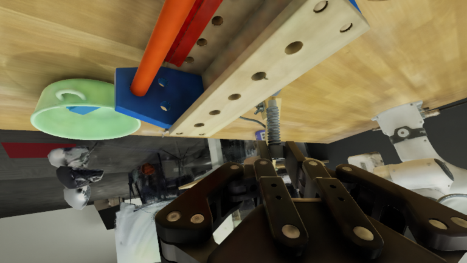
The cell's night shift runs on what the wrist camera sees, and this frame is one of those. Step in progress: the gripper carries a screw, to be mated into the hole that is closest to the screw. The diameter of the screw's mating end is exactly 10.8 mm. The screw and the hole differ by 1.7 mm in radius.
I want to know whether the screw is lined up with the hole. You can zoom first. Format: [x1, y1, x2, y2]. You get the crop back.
[210, 50, 320, 160]
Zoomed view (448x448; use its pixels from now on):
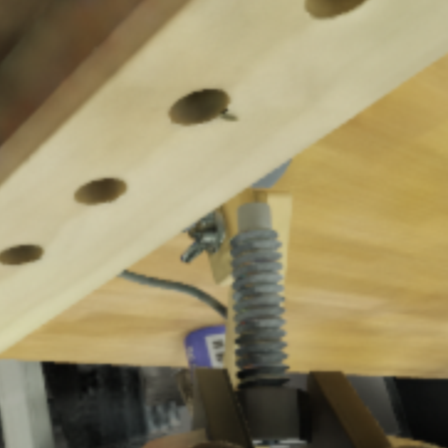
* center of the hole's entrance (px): (199, 108)
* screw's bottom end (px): (253, 207)
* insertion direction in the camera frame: [-0.19, -0.93, 0.31]
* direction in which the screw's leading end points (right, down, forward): [-0.01, -0.97, 0.22]
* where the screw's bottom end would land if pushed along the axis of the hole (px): (222, 96)
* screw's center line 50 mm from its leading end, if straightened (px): (316, 429)
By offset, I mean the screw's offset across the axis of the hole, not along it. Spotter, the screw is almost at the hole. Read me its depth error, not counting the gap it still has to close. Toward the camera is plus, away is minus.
+2 mm
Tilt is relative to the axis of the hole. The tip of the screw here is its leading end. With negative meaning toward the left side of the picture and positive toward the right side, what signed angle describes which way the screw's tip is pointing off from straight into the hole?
+12°
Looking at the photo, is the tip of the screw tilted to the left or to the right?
To the right.
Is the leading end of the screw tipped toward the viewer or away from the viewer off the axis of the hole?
toward
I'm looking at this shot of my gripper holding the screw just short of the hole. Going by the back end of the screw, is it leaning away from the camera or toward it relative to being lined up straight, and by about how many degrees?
Away from the camera, 2°
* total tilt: 12°
